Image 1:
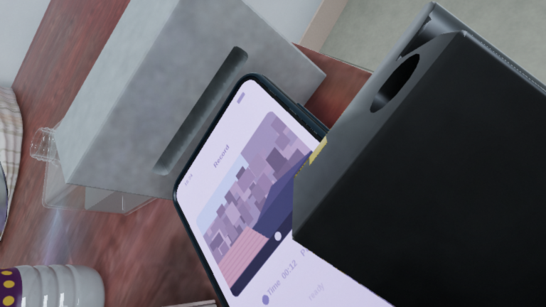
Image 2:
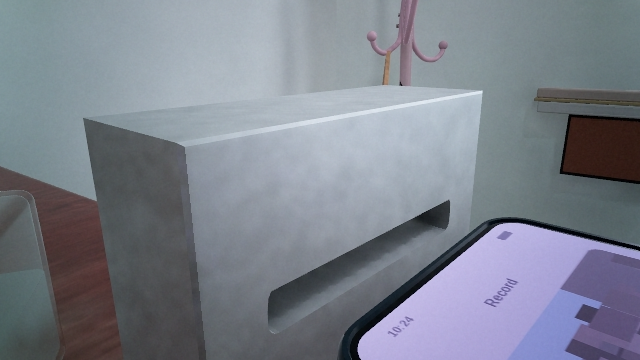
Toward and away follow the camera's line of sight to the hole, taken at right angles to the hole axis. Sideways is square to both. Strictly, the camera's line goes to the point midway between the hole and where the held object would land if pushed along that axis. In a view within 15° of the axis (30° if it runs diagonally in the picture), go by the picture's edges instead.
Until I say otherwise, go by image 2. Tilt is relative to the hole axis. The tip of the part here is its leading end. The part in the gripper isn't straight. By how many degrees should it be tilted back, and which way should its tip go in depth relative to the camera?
2.0°, tip toward the camera
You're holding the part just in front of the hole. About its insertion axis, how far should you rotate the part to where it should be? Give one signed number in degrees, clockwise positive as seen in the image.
+4.7°
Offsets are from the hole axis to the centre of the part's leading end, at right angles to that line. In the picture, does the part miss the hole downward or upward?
It misses downward in the picture.
